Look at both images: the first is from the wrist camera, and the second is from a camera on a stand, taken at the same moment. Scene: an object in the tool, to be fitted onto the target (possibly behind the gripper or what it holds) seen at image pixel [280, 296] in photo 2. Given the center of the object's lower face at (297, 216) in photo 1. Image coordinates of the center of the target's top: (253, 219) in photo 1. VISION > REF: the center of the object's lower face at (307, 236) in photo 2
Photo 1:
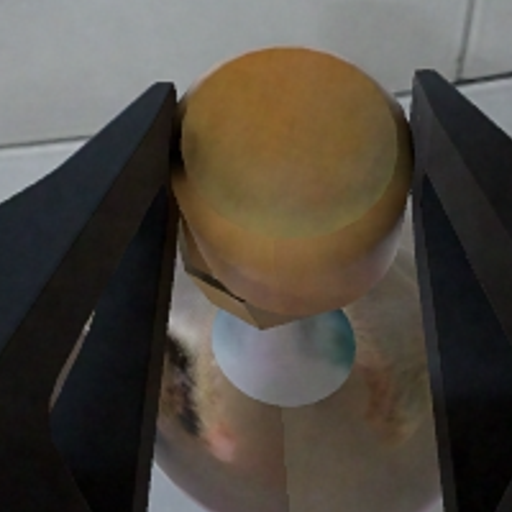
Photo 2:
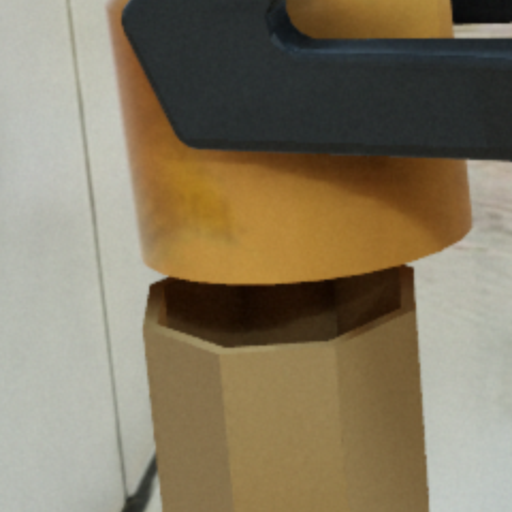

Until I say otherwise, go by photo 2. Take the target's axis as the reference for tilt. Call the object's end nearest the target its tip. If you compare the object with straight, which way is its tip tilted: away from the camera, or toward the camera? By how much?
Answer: Toward the camera, 6 degrees
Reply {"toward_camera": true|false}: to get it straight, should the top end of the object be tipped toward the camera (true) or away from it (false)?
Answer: {"toward_camera": true}
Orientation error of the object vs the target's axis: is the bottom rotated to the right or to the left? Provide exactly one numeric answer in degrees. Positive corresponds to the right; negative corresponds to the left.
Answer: +1
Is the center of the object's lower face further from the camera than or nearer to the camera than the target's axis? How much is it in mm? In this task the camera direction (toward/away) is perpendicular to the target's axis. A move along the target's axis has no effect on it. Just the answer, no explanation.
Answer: further, 6.9 mm
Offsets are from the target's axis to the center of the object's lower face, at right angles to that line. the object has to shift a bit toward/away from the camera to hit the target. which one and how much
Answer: toward, 6.9 mm
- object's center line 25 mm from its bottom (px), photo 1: (300, 150)
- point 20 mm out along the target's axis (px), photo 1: (235, 177)
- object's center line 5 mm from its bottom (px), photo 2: (302, 188)
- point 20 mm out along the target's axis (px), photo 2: (263, 105)
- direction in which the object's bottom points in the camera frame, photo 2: [0.07, 0.96, 0.28]
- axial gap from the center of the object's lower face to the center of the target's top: 3.4 mm
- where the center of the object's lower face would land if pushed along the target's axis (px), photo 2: (309, 267)
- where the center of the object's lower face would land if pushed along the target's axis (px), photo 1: (299, 222)
